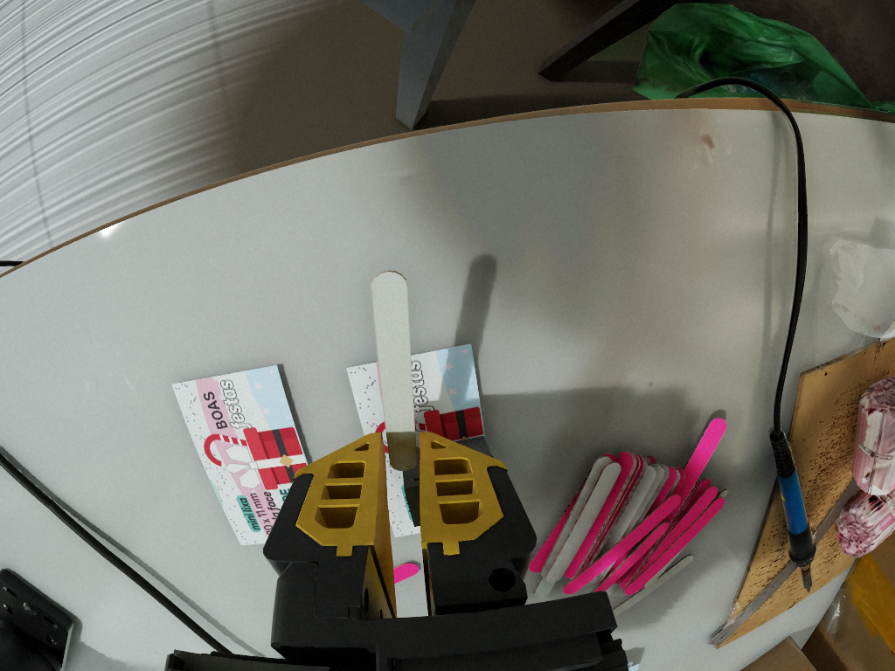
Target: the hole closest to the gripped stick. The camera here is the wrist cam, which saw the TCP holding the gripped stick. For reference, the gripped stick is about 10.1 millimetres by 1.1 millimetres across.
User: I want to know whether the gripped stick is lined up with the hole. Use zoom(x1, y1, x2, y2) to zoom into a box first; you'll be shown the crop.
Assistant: zoom(330, 350, 470, 490)
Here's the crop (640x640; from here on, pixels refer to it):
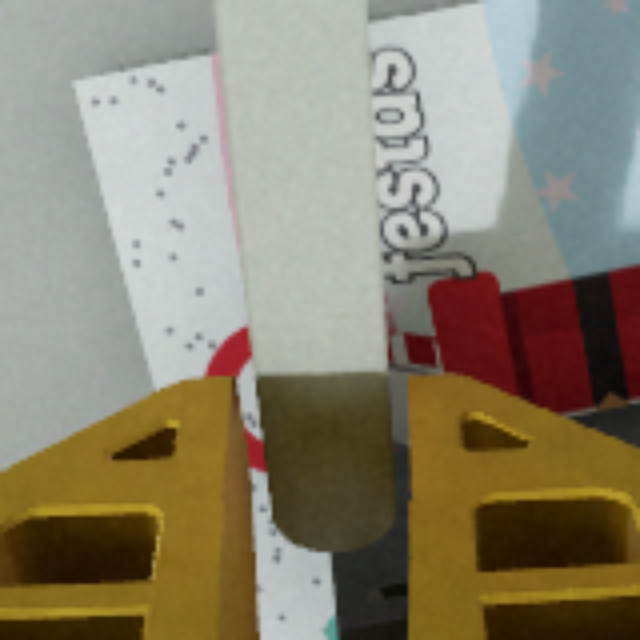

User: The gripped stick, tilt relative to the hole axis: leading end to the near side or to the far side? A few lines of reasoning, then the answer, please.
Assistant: If it were straight, the gripped stick would be seen about 56° from end-on
It's seen about 40° from end-on
Its rear end leans 56 - 40 = 16° to the near side, so its leading end points to the far side
=> Far side

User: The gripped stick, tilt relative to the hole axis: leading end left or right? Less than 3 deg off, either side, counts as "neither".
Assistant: Left

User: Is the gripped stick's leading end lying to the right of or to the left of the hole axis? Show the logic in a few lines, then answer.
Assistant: Leading end at (338, 548), hole at (444, 581)
Gap along the axis ≈ 5.4 mm
Pushed straight in, it lands at (351, 599)
Its miss has a component of 94.7 px left
Scale that way ≈ 11.96 px/mm
Offset = 94.7 / 11.96 = 7.9 mm
=> Left

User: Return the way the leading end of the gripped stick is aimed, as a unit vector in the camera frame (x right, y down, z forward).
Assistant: [0.00, 0.84, 0.55]
